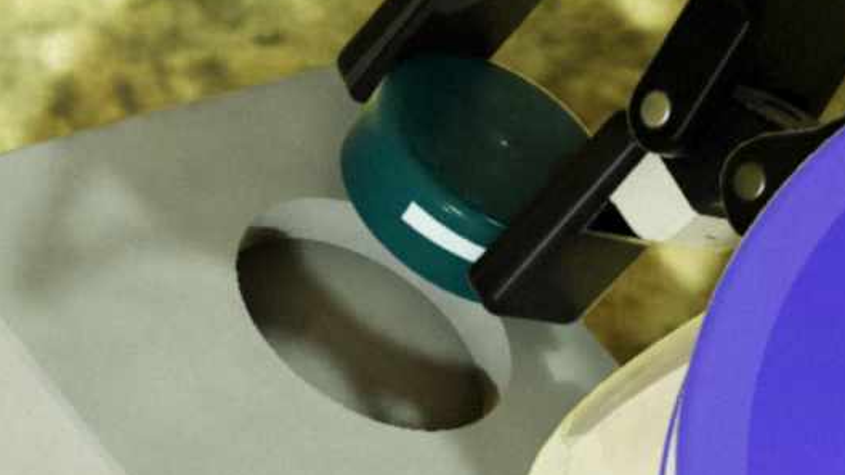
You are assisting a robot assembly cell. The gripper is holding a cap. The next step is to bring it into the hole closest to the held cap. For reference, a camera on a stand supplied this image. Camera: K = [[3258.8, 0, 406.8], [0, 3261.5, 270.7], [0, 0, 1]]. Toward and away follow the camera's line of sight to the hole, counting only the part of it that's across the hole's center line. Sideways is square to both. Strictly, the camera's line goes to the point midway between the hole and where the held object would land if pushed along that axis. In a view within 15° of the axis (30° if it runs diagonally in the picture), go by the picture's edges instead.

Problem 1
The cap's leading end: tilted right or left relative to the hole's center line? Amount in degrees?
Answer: 1° left
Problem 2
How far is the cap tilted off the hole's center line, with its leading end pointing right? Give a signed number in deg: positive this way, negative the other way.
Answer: -1
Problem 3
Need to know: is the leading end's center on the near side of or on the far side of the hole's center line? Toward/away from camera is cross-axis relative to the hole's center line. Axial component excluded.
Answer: far side
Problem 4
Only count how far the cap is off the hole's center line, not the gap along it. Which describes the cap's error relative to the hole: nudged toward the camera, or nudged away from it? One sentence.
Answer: It's nudged away from the camera.
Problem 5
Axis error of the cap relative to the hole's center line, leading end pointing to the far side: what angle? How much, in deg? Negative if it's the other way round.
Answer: -1
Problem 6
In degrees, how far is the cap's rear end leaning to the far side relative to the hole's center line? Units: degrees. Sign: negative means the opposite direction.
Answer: 1
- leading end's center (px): (457, 208)
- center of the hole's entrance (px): (375, 311)
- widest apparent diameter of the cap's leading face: 266 px
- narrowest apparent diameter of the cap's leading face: 151 px
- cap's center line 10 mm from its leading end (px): (489, 163)
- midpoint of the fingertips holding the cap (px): (443, 201)
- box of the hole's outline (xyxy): [236, 198, 510, 430]
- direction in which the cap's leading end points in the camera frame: [-0.47, 0.66, 0.59]
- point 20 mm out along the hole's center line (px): (438, 219)
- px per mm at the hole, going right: 6.9
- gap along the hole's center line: 3 mm
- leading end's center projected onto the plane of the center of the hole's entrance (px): (448, 221)
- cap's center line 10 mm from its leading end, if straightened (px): (487, 163)
